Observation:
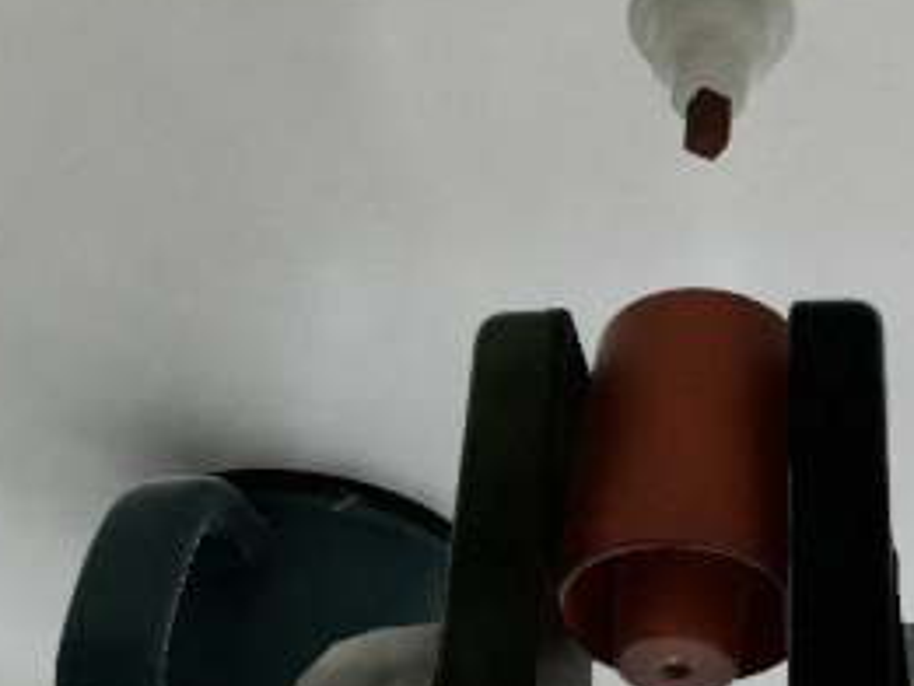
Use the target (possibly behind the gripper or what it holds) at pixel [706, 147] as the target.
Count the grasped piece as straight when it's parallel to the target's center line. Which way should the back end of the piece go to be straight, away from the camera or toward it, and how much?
Away from the camera, 7 degrees.

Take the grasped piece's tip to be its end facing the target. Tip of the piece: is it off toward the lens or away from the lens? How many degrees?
Away from the lens, 7°

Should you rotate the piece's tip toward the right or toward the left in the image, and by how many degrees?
Toward the left, 2°

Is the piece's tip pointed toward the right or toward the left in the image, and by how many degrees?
Toward the right, 2°

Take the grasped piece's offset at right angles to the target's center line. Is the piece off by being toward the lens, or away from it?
Toward the lens, 5.3 mm.
